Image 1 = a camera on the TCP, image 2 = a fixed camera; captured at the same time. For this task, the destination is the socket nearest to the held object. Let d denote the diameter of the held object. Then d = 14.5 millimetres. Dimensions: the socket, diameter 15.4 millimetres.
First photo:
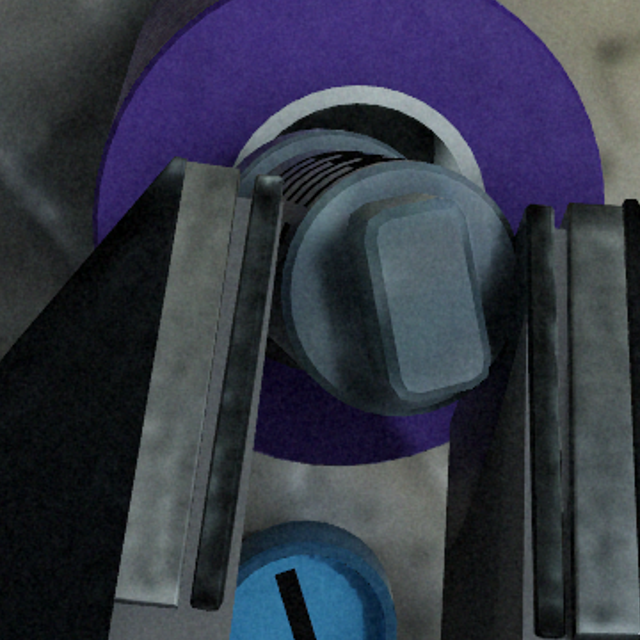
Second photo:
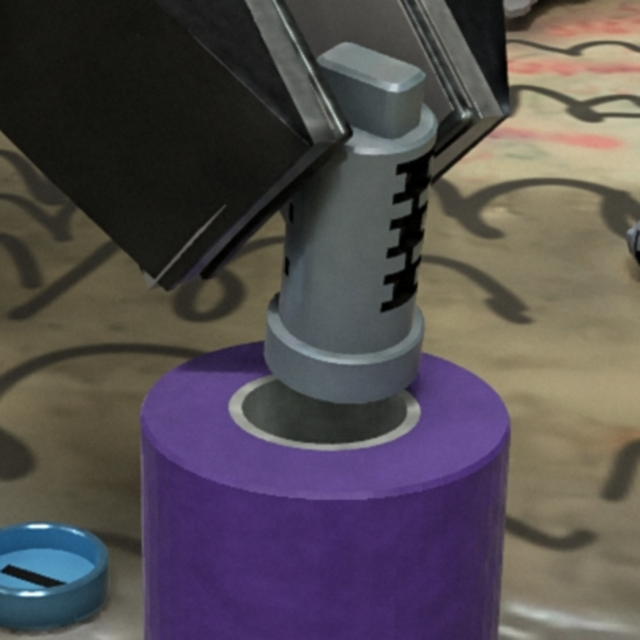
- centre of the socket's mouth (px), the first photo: [355, 217]
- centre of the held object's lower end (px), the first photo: [317, 243]
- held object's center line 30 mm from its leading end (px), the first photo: [425, 297]
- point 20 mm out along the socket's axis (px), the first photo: [383, 313]
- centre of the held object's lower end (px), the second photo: [341, 359]
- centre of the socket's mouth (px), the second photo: [324, 407]
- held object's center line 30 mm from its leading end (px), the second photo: [370, 73]
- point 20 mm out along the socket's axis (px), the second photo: [328, 205]
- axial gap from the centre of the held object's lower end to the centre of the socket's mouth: 4.0 mm
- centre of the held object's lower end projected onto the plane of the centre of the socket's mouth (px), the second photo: [340, 397]
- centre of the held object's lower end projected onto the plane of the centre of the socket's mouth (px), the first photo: [313, 226]
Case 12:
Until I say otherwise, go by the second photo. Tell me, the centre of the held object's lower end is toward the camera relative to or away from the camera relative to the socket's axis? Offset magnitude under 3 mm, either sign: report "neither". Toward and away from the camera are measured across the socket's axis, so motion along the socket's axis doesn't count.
neither
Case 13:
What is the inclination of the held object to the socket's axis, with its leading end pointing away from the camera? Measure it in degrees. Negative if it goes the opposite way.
12
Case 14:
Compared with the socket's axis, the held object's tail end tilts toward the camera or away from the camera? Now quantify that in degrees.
toward, 12 degrees
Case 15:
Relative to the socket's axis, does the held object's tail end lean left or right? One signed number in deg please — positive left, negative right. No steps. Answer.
-3
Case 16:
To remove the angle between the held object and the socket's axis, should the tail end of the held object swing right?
no
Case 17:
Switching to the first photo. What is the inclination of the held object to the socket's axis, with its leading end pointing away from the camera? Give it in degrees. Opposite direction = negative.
9
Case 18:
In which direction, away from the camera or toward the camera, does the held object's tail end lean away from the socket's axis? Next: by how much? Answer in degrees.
toward, 9 degrees
